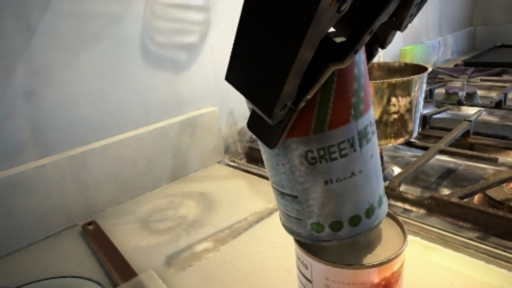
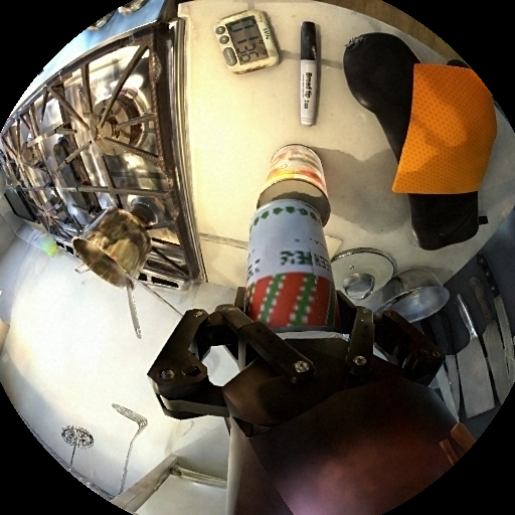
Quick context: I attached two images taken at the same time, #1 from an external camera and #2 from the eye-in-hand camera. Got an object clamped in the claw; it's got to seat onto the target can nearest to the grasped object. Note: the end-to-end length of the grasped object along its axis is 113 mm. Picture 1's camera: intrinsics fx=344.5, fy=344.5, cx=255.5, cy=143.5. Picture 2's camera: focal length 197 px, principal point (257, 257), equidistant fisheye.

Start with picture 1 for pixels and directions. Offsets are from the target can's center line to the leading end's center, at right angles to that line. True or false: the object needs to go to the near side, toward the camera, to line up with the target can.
True
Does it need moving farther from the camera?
No.
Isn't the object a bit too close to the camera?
No
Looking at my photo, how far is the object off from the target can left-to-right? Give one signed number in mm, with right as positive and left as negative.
-10.3 mm
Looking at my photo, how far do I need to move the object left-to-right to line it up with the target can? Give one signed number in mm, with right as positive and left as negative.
+10.3 mm
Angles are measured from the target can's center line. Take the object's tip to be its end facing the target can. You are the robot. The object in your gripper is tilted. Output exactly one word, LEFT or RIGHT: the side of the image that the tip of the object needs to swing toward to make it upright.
LEFT
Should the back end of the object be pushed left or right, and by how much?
Right, 8°
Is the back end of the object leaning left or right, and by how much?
Left, 8°
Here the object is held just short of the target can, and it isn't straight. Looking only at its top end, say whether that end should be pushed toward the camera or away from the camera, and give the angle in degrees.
Away from the camera, 6°
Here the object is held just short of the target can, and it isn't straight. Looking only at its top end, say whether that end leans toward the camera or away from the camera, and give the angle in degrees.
Toward the camera, 6°
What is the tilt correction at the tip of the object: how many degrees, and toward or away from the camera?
6° toward the camera
